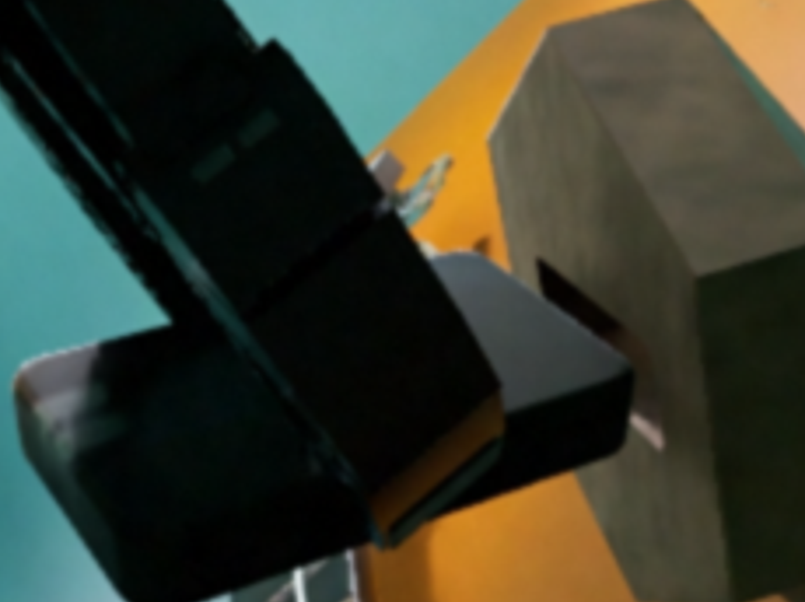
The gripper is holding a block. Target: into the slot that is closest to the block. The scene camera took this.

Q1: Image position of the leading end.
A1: [553, 340]
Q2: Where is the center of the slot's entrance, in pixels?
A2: [594, 345]
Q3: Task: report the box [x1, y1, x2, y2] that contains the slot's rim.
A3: [534, 252, 664, 454]
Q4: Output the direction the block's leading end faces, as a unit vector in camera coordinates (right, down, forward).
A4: [0.84, -0.29, 0.46]
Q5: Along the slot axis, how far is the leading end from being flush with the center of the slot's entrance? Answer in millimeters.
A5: 10.5 mm
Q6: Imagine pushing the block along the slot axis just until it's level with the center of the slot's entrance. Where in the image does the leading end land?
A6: [600, 326]
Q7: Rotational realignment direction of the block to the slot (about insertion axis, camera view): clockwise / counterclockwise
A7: counterclockwise
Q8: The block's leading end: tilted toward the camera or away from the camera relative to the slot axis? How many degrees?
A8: Away, 18°
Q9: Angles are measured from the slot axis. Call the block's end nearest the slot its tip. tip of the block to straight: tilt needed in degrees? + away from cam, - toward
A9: -18°
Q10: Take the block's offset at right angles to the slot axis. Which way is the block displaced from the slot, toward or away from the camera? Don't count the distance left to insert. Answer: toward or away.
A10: toward
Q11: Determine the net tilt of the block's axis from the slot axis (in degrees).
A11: 18°
